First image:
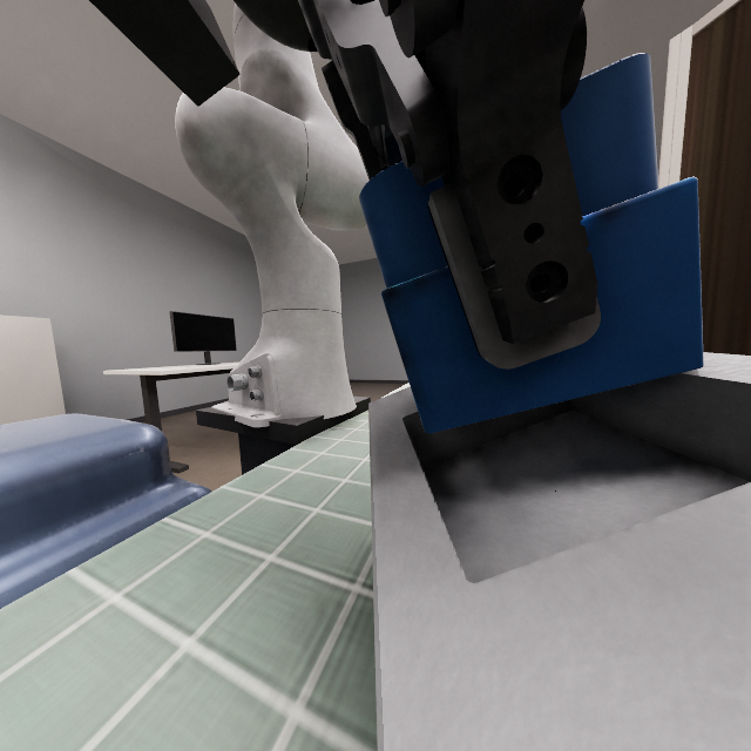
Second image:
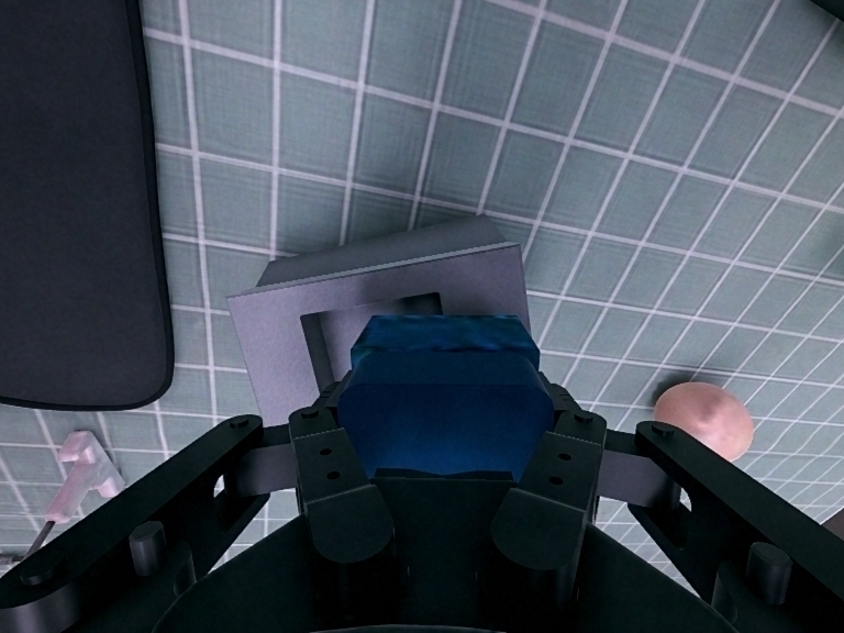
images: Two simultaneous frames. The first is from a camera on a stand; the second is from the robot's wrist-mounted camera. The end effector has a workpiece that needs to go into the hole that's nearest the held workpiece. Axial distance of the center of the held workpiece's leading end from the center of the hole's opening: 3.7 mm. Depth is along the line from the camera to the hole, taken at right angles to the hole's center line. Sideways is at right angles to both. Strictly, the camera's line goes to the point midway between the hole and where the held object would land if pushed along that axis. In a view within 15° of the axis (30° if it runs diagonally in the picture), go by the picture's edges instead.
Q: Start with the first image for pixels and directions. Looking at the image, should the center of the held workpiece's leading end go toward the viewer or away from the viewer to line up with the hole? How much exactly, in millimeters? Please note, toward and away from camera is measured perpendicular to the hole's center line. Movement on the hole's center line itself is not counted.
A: 28.2 mm toward
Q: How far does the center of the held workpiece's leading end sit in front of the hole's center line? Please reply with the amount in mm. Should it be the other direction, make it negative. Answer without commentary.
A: -28.2
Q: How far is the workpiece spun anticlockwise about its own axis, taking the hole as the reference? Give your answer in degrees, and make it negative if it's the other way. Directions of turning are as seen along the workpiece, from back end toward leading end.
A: -9
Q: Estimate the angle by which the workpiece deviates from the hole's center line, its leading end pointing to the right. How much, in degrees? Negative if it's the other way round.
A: -4
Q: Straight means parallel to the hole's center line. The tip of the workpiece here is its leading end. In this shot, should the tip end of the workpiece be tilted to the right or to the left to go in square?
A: It should be tilted to the right.
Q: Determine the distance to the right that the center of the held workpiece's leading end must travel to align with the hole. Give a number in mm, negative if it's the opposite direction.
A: 4.4
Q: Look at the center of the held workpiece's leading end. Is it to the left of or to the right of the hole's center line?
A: left
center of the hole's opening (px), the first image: [533, 416]
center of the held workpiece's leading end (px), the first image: [502, 372]
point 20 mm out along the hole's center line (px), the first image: [512, 344]
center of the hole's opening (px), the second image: [382, 370]
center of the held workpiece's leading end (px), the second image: [443, 381]
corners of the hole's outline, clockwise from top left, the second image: [299, 315], [439, 291], [461, 422], [331, 441]
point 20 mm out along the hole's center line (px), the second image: [375, 388]
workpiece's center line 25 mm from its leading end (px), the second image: [443, 411]
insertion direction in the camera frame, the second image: [0.04, -0.23, 0.97]
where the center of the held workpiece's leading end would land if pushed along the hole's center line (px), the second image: [443, 378]
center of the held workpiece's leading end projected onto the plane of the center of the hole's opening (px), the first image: [505, 381]
